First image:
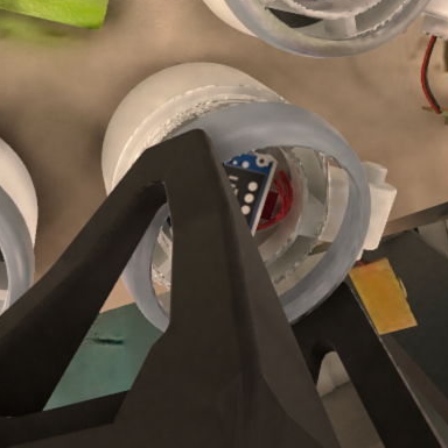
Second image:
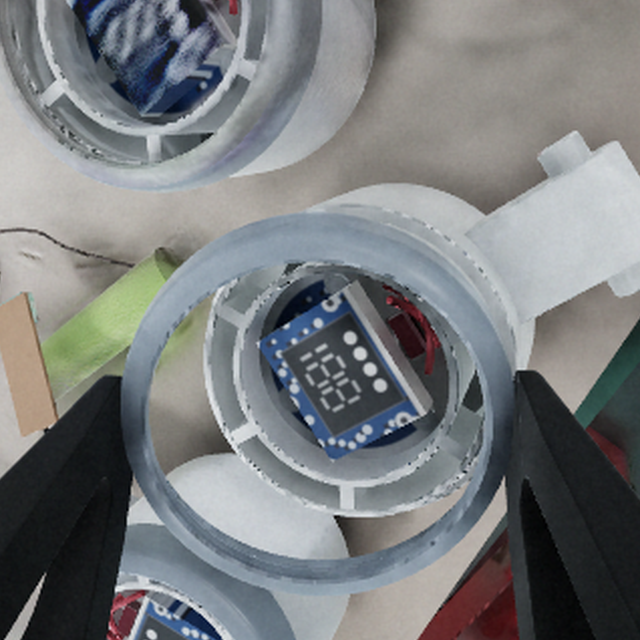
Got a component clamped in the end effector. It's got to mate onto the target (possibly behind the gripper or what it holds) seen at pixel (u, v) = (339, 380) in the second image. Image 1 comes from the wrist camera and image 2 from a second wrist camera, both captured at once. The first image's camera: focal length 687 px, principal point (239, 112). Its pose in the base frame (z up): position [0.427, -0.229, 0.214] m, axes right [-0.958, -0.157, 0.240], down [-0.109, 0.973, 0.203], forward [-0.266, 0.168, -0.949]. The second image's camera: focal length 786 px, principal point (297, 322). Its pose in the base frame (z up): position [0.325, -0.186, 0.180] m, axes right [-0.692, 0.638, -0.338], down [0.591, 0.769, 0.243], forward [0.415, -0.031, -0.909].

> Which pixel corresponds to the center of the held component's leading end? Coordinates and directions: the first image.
(241, 219)
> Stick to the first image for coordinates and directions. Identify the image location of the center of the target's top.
(232, 204)
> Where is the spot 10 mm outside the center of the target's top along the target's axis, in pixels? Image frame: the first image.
(242, 219)
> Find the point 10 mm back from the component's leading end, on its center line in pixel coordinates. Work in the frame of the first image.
(259, 243)
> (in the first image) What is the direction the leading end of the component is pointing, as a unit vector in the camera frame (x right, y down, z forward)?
[-0.38, -0.42, 0.82]
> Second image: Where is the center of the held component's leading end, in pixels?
(317, 401)
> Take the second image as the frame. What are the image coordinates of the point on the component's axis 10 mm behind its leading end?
(314, 427)
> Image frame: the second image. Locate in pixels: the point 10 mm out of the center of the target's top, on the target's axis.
(321, 399)
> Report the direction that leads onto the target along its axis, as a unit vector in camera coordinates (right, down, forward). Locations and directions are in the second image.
[0.34, -0.24, 0.91]
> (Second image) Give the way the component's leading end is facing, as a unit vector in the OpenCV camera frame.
[0.06, -0.28, 0.96]
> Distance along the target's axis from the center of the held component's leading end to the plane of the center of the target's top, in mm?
10.8 mm
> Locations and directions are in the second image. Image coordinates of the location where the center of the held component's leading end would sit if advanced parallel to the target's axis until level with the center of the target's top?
(337, 380)
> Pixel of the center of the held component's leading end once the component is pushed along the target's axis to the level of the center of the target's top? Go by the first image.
(230, 203)
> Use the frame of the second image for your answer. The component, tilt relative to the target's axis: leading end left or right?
Left
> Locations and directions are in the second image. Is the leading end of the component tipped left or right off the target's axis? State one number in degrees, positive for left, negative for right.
+16
